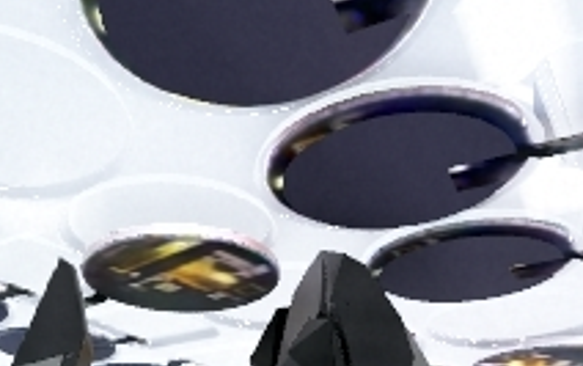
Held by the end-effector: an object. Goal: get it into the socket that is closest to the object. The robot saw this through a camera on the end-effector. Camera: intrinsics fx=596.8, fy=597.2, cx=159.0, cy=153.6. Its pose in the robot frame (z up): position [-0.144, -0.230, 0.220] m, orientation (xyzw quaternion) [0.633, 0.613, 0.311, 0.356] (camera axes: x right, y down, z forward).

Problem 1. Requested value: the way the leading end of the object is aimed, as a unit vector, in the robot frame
[0.00, 0.00, -1.00]
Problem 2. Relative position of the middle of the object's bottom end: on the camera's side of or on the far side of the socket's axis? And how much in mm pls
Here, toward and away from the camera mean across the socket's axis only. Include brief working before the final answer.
Leading end at x=179, y=267, socket at x=167, y=238
Gap along the axis ≈ 4.7 mm
Pushed straight in, it lands at x=180, y=248
Its miss has a component of 10.3 px away from the camera
Scale that way ≈ 1.83 px/mm
Offset = 10.3 / 1.83 = 5.6 mm
Final answer: 5.6 mm to the far side
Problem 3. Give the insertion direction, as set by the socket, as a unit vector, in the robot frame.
[0.00, 0.00, -1.00]
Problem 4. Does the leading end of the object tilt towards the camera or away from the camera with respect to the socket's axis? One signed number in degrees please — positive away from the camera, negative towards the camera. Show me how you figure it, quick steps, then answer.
Leading end at x=179, y=267
10 mm back along its center line: x=178, y=309
If it were straight, that would be at x=178, y=309
The difference has a component of 0.1 px towards the camera
At about 1.51 px/mm, that's 0.1 / 1.51 = 0.1 mm
Its rear end leans asin(0.1 / 10) = 1° that way, so its leading end points away from the camera
Final answer: 1
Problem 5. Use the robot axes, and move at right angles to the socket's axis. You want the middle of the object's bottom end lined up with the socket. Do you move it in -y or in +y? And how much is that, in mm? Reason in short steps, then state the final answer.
Move right ≈ -3.0 mm, along [0.05, 1.00, 0.00]
Move away from the camera ≈ -5.6 mm, along [1.00, -0.05, 0.00]
y: -3.0 × 1.0 + -5.6 × -0.05 = -2.7 mm
Final answer: 2.7 mm -y
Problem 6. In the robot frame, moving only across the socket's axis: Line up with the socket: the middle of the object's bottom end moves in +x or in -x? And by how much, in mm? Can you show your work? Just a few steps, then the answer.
Move right ≈ -3.0 mm, along [0.05, 1.00, 0.00]
Move away from the camera ≈ -5.6 mm, along [1.00, -0.05, 0.00]
x: -3.0 × 0.05 + -5.6 × 1.0 = -5.8 mm
Final answer: 5.8 mm -x
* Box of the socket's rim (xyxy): [61, 183, 276, 278]
